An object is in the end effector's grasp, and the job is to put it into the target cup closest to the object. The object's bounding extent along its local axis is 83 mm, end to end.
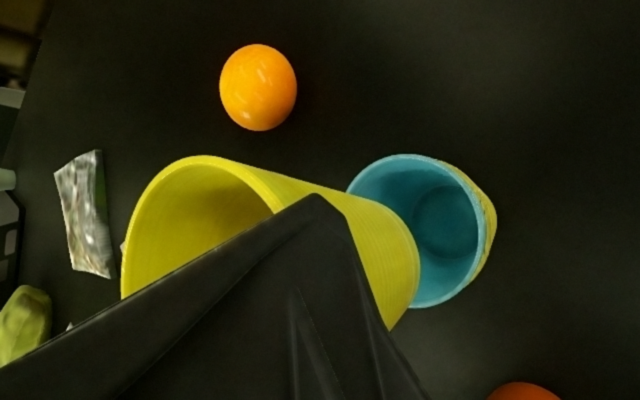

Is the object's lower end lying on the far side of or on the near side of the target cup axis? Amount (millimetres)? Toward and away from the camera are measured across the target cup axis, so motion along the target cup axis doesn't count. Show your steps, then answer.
Leading end at (360, 261), target cup at (401, 230)
Gap along the axis ≈ 35.1 mm
Pushed straight in, it lands at (394, 251)
Its miss has a component of 12.6 px to the far side
Scale that way ≈ 1.8 px/mm
Offset = 12.6 / 1.8 = 7.0 mm
Final answer: far side, 7.0 mm

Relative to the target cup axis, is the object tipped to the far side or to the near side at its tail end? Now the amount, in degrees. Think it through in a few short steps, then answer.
If it were straight, the object would be seen about 31° from end-on
It's seen about 31° from end-on
Its tail end leans 31 - 31 = 0°
Final answer: 0°
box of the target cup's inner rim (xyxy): [341, 159, 477, 303]
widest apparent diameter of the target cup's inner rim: 146 px
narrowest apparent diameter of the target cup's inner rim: 135 px
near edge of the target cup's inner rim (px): (475, 211)
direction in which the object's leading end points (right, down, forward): [0.59, -0.01, 0.81]
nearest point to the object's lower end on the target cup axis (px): (368, 237)
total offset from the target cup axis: 11.5 mm
